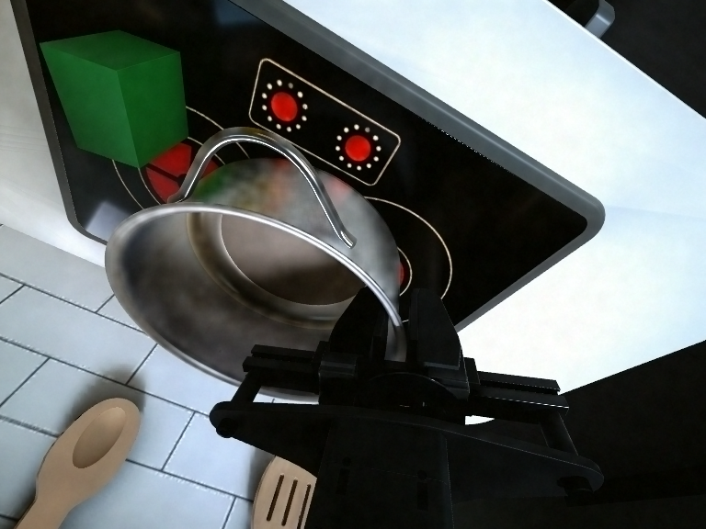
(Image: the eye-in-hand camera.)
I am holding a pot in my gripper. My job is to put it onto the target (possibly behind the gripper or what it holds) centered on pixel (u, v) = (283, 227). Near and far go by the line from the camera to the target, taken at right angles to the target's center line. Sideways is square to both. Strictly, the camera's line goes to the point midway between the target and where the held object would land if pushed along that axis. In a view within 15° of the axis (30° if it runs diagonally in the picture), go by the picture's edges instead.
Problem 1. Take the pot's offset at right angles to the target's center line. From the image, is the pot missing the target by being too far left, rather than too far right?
No

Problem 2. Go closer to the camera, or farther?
Farther.

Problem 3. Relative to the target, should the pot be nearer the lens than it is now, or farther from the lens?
Farther

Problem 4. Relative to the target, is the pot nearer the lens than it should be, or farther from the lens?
Nearer
